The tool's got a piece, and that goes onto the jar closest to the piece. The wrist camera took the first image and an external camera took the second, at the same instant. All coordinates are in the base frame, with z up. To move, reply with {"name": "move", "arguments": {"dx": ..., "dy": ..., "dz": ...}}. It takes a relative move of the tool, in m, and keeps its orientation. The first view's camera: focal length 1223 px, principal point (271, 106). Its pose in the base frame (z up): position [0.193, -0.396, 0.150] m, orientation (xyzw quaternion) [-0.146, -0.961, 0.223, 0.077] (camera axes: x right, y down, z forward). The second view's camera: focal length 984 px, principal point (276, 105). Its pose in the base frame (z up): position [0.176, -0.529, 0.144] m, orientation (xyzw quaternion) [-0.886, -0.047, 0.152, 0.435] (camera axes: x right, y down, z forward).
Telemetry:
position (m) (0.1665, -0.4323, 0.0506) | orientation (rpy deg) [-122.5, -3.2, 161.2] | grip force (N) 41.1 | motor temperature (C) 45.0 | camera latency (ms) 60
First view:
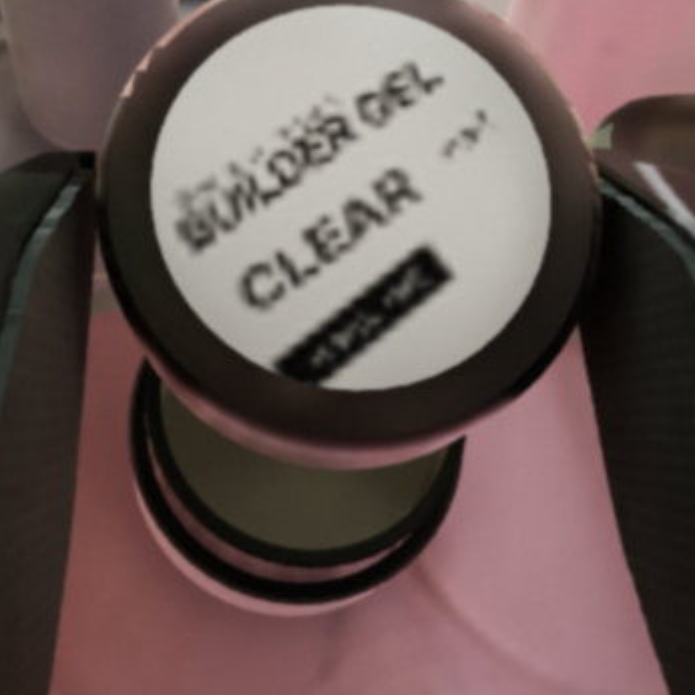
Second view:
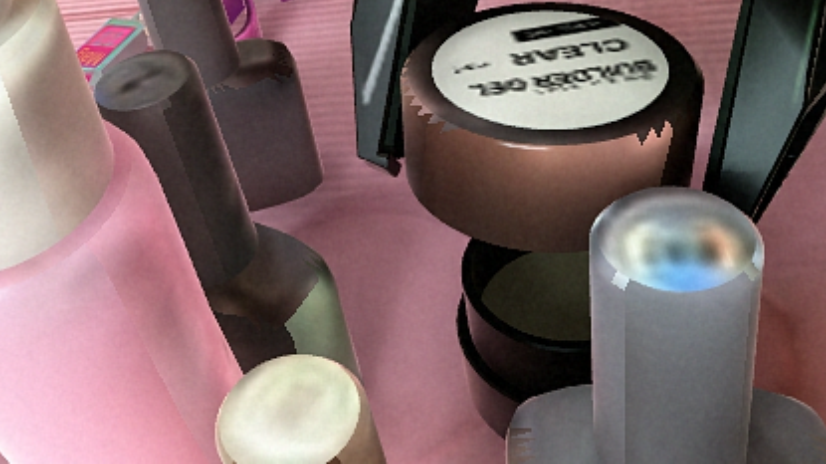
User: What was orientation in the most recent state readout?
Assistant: [-122.5, -3.2, 161.2]

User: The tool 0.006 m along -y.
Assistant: {"name": "move", "arguments": {"dx": 0.0000, "dy": -0.0060, "dz": 0.0000}}
